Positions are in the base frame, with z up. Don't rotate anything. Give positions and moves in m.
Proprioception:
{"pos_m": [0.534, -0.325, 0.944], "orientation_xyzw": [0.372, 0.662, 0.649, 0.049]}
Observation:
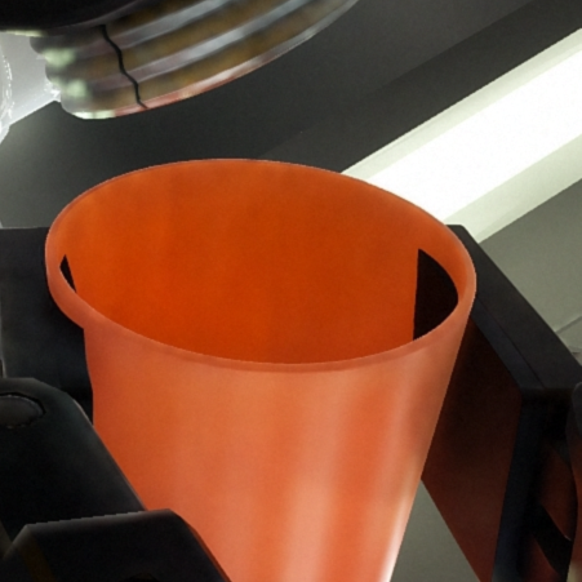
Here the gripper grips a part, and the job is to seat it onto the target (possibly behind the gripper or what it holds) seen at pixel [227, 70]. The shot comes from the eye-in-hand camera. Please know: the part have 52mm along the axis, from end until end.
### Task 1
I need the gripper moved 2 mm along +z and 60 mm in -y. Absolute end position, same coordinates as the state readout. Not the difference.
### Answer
[0.534, -0.385, 0.946]
